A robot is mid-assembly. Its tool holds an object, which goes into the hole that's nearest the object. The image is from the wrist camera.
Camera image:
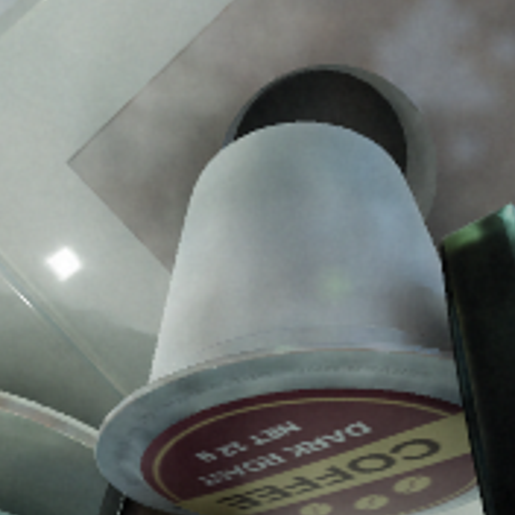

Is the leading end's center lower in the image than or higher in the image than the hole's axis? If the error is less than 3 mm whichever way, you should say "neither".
Lower
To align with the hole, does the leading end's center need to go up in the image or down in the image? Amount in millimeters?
Up, 3.7 mm
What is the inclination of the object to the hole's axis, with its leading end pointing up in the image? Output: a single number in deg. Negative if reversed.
28
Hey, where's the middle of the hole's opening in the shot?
(326, 182)
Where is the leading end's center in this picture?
(298, 212)
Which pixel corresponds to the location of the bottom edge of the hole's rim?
(322, 284)
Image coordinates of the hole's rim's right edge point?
(436, 183)
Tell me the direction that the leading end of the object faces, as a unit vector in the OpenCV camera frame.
[-0.02, -0.75, 0.66]
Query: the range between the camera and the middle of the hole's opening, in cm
9.8 cm
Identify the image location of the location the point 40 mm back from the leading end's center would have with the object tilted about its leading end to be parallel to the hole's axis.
(305, 301)
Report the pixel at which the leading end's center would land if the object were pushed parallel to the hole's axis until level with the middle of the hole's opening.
(297, 201)
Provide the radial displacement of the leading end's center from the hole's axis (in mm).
6.5 mm
